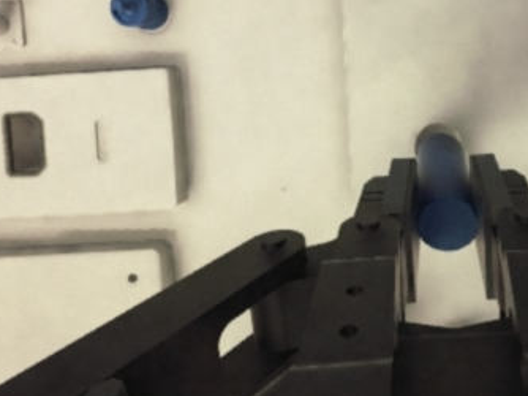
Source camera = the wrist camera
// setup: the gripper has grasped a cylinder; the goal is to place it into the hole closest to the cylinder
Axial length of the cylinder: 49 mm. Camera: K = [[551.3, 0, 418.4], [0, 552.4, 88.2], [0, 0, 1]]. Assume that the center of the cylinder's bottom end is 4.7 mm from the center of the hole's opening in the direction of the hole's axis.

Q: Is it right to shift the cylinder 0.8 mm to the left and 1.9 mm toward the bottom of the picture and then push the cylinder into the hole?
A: No. That move goes the wrong way. Tilt the cylinder's rear end 13° toward the top of the picture, pivoting on its leading end. Move the cylinder 0.8 mm to the left and 1.9 mm toward the top of the picture. Then slide it straight in.

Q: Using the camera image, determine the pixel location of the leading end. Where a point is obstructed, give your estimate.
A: [441, 154]

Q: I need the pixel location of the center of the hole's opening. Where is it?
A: [438, 147]

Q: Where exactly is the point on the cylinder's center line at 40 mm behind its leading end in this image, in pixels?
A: [446, 208]

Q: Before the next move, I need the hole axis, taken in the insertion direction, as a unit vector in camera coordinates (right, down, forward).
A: [0.02, -0.02, 1.00]

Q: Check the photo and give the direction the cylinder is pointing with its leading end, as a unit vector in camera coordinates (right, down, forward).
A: [0.00, -0.24, 0.97]

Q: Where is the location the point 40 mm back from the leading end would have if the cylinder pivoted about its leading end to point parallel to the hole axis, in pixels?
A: [443, 176]

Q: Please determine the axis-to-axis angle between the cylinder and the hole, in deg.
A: 13°
